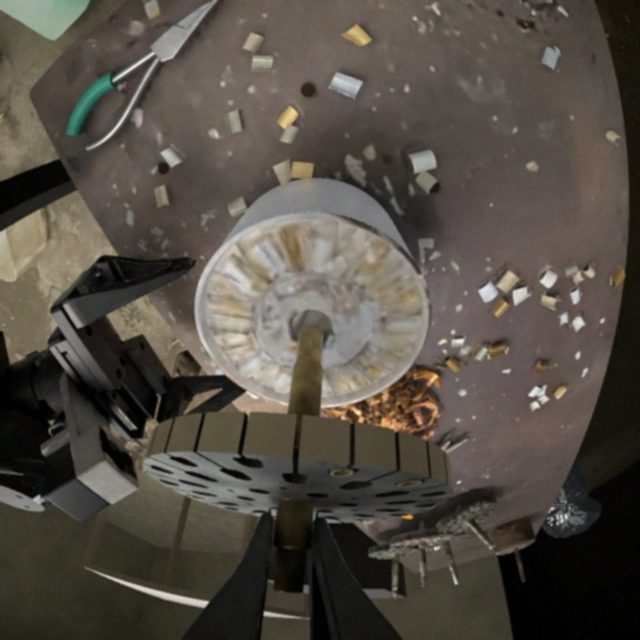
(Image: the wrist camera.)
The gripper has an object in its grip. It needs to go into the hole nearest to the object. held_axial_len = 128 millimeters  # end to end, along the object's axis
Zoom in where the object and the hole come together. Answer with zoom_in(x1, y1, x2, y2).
zoom_in(220, 310, 370, 460)
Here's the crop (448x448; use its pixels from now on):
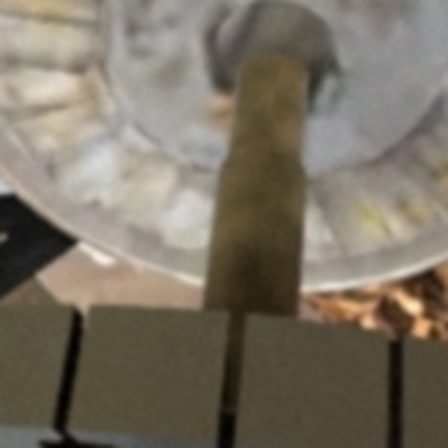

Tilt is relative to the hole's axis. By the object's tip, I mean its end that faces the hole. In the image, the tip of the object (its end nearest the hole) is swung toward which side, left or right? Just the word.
right

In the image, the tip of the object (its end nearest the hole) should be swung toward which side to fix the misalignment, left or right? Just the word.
left
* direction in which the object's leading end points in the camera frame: [0.06, -0.74, 0.67]

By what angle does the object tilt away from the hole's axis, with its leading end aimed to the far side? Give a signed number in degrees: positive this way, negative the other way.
-13

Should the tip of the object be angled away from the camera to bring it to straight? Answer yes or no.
yes
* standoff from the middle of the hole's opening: 2.1 mm
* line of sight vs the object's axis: 51°
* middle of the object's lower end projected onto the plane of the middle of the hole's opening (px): [273, 68]
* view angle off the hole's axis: 37°

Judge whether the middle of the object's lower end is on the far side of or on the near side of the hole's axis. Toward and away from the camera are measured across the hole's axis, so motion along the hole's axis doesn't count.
far side

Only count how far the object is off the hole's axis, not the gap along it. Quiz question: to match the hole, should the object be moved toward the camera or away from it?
Toward it
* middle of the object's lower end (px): [272, 75]
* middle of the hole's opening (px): [274, 57]
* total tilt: 13°
